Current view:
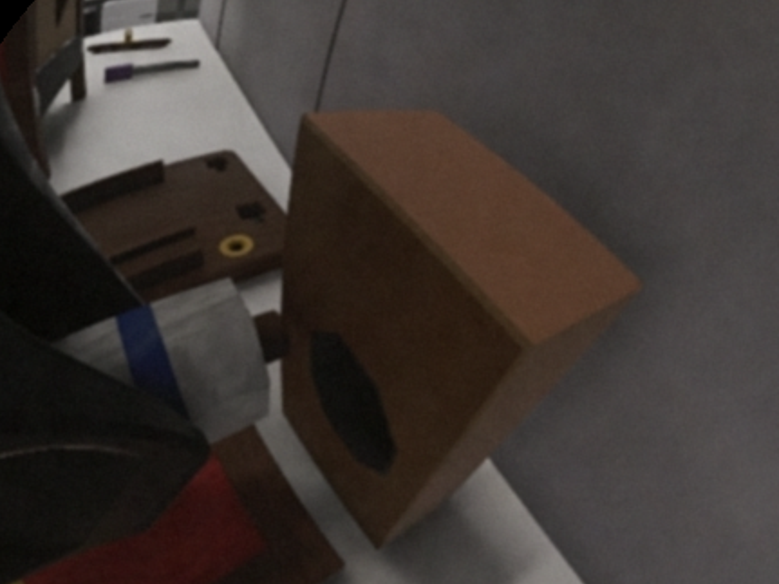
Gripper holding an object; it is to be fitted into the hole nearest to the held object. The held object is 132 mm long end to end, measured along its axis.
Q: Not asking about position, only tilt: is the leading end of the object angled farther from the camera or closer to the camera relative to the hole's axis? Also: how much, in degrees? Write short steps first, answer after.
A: If it were straight, the object would be seen about 74° from end-on
It's seen about 70° from end-on
Its rear end leans 74 - 70 = 4° closer to the camera, so its leading end points farther from the camera
Answer: farther, 4 degrees
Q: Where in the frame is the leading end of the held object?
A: [280, 333]
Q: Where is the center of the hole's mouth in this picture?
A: [347, 404]
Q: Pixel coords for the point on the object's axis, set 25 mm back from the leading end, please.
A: [153, 383]
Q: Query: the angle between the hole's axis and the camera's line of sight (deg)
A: 69 degrees
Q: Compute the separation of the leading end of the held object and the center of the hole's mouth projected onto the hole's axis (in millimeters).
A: 6.3 mm
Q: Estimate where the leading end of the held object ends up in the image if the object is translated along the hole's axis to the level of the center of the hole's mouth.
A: [309, 321]
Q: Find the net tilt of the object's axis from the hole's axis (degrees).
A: 4 degrees
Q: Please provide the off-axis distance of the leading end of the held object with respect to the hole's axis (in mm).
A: 17.3 mm
